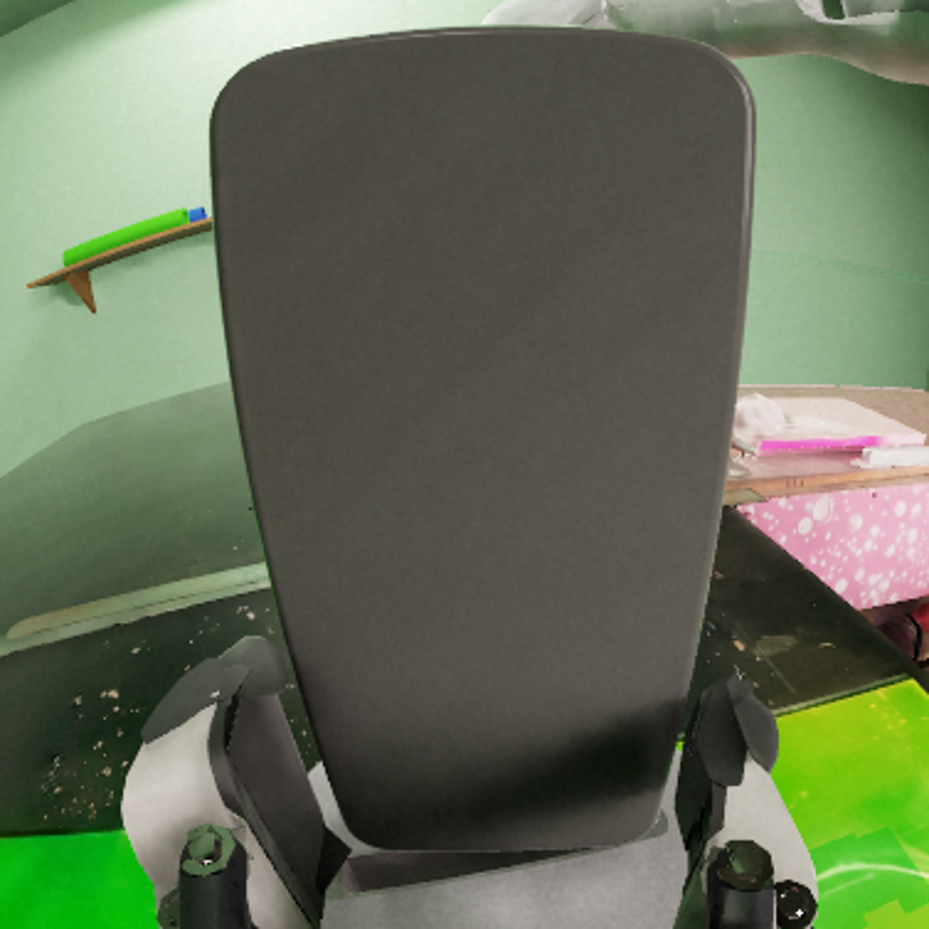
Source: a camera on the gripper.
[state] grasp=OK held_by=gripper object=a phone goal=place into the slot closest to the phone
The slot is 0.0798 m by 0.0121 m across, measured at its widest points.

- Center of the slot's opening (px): [487, 852]
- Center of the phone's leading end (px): [502, 838]
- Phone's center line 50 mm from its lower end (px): [494, 693]
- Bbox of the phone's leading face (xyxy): [377, 818, 630, 854]
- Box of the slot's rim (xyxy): [342, 804, 637, 894]
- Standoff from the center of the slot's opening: 6.0 mm
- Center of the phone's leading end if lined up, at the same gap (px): [484, 839]

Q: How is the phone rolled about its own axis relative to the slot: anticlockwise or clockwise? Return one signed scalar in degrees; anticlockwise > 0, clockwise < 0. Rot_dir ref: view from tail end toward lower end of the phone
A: -10

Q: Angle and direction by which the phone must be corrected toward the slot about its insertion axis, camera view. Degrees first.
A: 10° counterclockwise

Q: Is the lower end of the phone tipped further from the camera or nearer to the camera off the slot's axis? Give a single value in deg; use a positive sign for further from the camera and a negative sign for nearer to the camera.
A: +1

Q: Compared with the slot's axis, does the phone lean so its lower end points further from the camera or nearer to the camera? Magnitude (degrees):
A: Further, 1°
